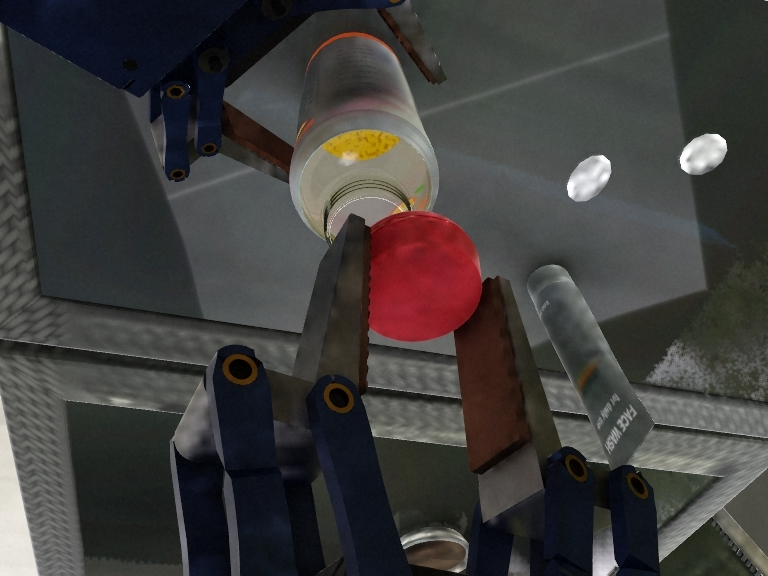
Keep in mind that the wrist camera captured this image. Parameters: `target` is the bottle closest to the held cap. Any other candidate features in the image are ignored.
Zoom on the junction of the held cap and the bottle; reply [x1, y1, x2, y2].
[250, 120, 490, 360]
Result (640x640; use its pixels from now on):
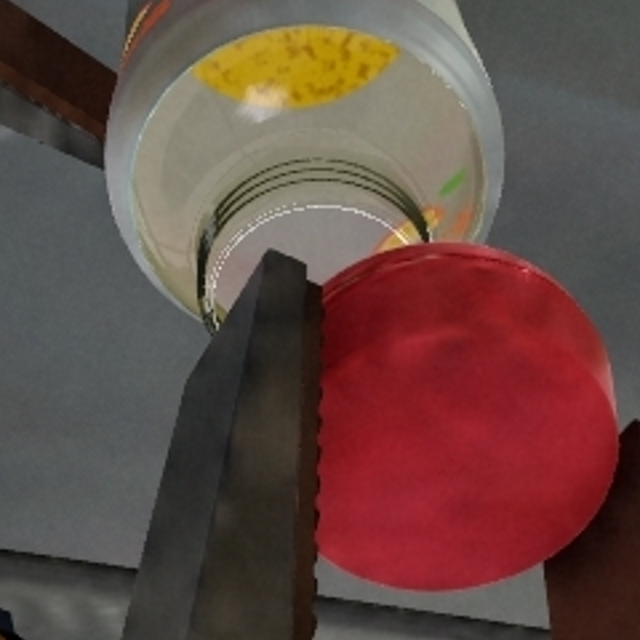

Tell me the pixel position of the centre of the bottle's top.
(320, 303)

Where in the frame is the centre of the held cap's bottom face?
(431, 375)

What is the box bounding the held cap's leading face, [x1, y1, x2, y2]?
[272, 236, 591, 496]

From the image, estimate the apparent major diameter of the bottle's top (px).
232 px

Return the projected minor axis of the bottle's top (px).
198 px

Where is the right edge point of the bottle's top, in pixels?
(435, 285)

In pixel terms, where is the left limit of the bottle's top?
(205, 321)

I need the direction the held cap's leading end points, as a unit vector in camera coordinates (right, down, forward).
[-0.06, -0.62, 0.78]

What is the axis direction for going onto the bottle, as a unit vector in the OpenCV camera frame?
[-0.08, -0.60, 0.79]

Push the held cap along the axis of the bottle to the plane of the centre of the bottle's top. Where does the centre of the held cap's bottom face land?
(412, 284)

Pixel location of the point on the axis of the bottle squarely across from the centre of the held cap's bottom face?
(330, 395)

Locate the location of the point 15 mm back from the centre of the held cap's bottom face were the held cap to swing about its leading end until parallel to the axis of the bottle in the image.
(448, 453)

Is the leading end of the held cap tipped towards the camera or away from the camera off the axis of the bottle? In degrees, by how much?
Towards, 1.2°

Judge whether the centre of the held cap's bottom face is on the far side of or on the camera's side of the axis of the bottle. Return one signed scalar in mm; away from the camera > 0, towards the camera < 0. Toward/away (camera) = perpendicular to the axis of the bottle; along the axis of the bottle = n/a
-1

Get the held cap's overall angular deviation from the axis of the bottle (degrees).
1.7°
